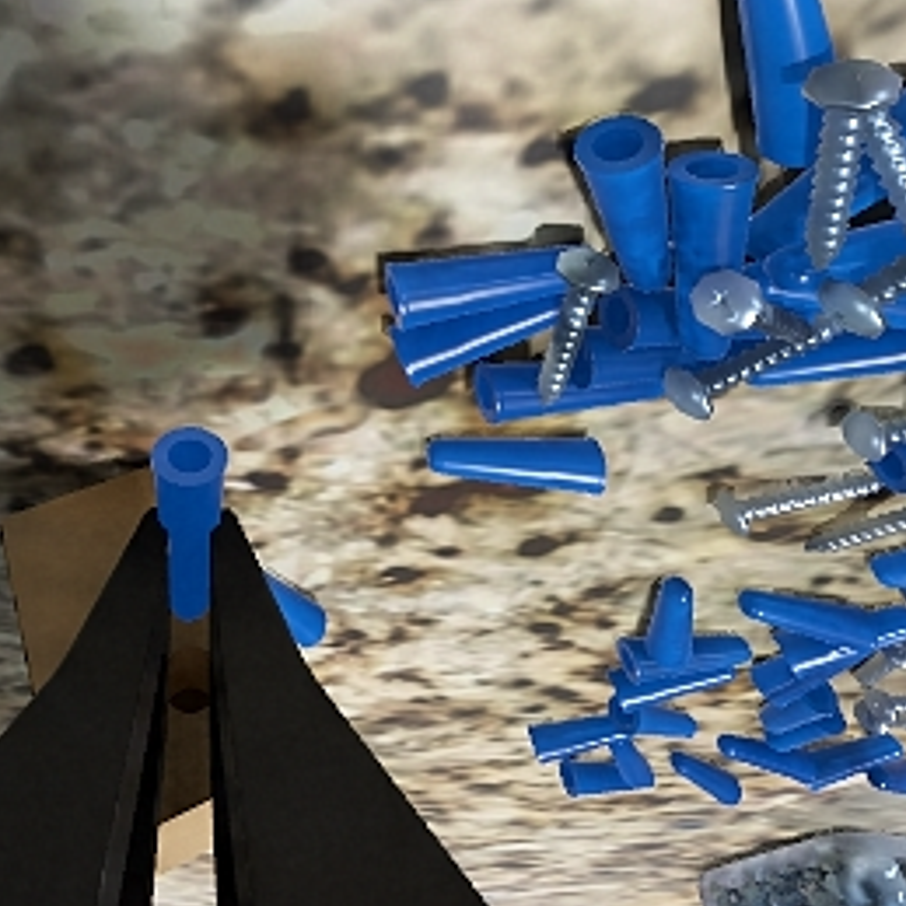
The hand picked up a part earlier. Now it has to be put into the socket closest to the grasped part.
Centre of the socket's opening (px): (190, 678)
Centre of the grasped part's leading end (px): (189, 607)
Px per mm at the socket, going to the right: 6.8
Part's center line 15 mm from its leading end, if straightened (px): (189, 553)

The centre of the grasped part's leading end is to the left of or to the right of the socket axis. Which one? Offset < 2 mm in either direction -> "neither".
neither

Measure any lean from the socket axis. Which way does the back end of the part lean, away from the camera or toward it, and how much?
Away from the camera, 12 degrees.

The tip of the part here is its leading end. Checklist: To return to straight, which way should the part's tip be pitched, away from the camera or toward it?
The tip should be pitched 12° away from the camera.

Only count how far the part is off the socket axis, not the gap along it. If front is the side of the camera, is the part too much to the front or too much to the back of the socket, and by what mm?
Too much to the back, 3 mm.

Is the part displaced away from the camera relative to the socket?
Yes

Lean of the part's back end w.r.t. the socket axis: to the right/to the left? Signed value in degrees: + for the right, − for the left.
0
